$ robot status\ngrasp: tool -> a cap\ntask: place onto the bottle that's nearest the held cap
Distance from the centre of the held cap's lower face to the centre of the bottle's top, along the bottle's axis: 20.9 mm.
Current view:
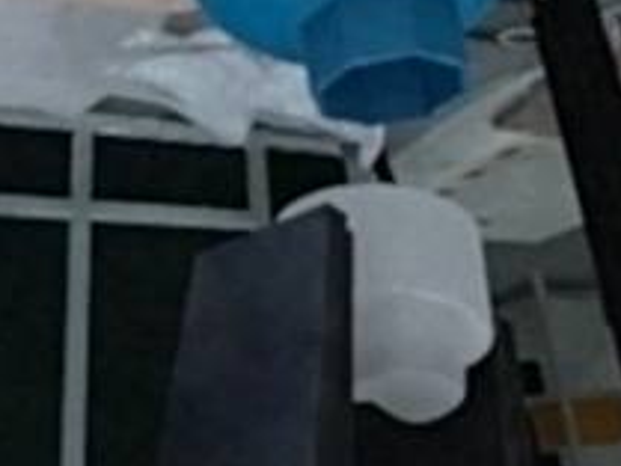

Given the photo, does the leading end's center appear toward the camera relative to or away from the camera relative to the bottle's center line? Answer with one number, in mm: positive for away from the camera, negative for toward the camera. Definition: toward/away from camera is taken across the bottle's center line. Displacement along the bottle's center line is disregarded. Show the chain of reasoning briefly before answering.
Leading end at (375, 240), bottle at (391, 92)
Gap along the axis ≈ 20.9 mm
Pushed straight on, it lands at (358, 117)
Its miss has a component of 20.5 px away from the camera
Scale that way ≈ 2.62 px/mm
Offset = 20.5 / 2.62 = 7.8 mm
Answer: 7.8

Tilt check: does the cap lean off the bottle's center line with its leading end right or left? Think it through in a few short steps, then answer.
Leading end at (375, 240)
20 mm back along its center line: (376, 368)
If it were straight, that would be at (393, 376)
The difference has a component of 15.1 px left
At about 7.11 px/mm, that's 15.1 / 7.11 = 2.1 mm
Its tail end leans asin(2.1 / 20) = 6° that way, so its leading end points right
Answer: Right

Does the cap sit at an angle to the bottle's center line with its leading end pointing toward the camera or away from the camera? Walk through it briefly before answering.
If it were straight, the cap would be seen about 74° from end-on
It's seen about 61° from end-on
Its tail end leans 74 - 61 = 13° toward the camera, so its leading end points away from the camera
Answer: Away
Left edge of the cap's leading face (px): (274, 243)
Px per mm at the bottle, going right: 6.4
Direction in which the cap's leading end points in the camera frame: [0.07, -0.76, 0.65]
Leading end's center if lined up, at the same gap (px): (412, 220)
